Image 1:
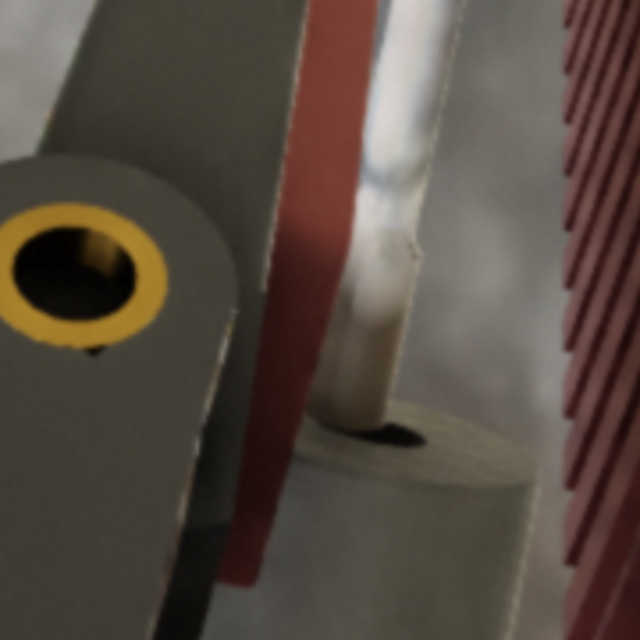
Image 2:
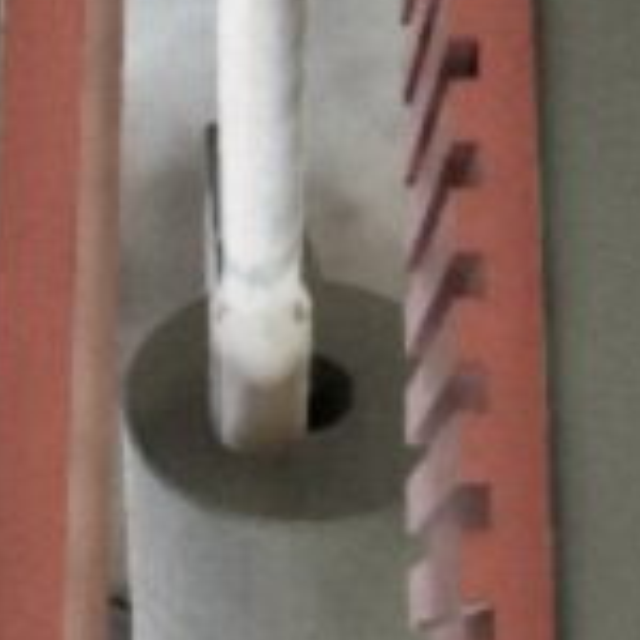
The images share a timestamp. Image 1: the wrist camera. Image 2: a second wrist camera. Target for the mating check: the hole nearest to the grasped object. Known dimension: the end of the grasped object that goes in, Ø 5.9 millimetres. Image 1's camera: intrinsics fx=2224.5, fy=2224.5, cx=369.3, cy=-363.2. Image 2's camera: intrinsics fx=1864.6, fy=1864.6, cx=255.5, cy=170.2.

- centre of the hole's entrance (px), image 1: [370, 429]
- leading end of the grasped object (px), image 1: [340, 411]
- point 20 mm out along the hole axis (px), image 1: [430, 129]
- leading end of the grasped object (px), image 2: [259, 419]
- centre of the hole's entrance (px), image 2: [298, 391]
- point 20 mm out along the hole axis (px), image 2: [305, 147]
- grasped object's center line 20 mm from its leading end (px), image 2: [261, 197]
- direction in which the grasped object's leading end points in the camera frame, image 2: [0.00, 0.72, 0.70]
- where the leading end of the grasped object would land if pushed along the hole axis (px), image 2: [259, 437]
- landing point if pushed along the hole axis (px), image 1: [335, 437]

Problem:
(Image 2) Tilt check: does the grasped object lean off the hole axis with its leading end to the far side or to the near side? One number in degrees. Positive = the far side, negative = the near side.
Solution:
7

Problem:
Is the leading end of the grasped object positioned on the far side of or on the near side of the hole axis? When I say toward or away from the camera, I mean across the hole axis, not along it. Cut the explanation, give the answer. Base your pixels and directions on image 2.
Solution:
near side

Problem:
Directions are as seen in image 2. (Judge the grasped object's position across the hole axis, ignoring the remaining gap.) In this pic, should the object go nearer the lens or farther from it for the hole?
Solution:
Farther
